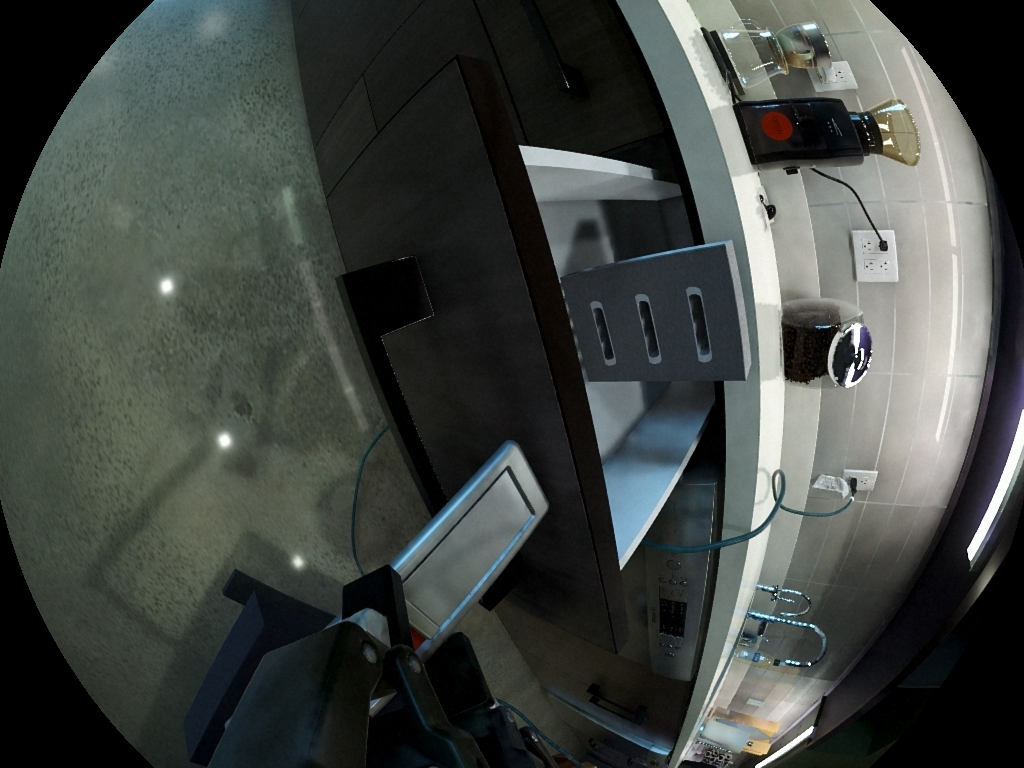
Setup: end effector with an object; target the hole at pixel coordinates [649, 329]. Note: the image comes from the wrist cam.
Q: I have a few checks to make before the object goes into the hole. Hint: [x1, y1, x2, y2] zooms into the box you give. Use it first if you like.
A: [350, 200, 770, 620]
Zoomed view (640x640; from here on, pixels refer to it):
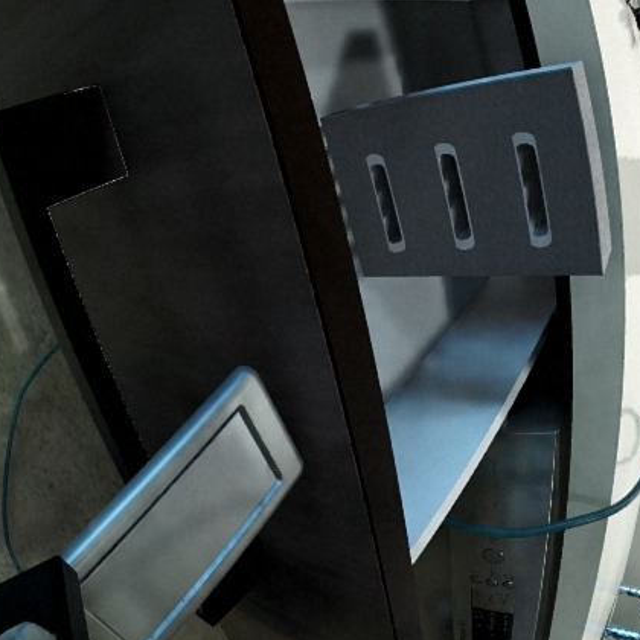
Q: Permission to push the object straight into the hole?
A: No. Swing the object's tail end 5° to the left and 7° toward the top of the picture, pivoting on its leading end. Move the object 16 mm to the left and 10 mm toward the top of the picture. Then push it straight in.
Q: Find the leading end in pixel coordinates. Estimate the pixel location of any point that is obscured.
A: (277, 416)
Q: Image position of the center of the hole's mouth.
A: (455, 197)
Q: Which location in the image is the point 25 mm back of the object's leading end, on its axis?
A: (230, 473)
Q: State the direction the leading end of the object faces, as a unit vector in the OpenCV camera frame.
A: [0.58, -0.55, 0.61]
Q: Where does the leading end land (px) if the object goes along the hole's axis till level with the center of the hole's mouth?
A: (478, 222)
